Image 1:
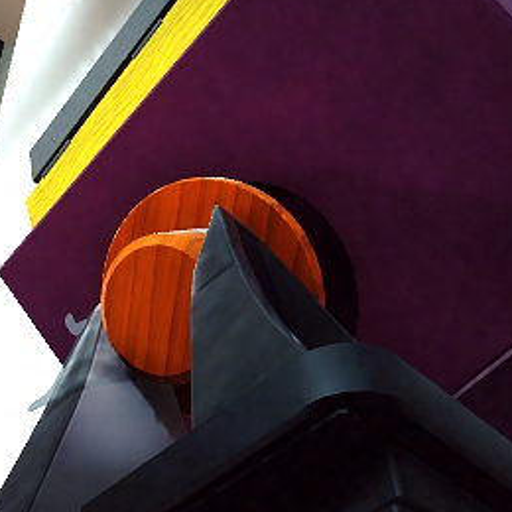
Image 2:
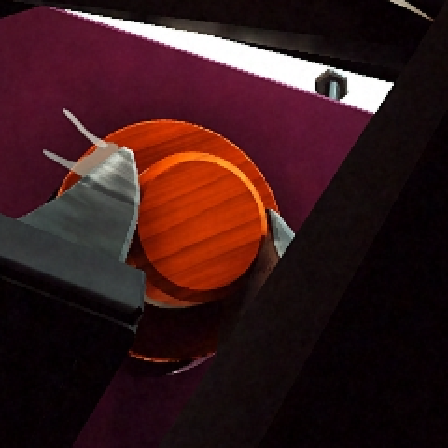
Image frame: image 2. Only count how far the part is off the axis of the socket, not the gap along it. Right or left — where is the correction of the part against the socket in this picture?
Left

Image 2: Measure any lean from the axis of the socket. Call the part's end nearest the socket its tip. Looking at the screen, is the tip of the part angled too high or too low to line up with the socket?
Too high

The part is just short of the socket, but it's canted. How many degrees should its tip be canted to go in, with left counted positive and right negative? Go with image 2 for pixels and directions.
-3°

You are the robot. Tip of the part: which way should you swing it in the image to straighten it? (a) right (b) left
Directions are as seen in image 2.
a

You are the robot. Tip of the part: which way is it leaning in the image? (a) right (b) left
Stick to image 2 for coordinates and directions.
b

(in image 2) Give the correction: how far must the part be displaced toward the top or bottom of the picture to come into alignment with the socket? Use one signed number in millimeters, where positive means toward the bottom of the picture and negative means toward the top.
+1.3 mm

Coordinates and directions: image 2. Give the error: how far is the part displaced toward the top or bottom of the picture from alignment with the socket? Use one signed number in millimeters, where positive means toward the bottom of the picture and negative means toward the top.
-1.3 mm

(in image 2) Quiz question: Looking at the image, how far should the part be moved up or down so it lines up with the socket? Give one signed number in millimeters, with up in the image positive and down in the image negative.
-1.3 mm
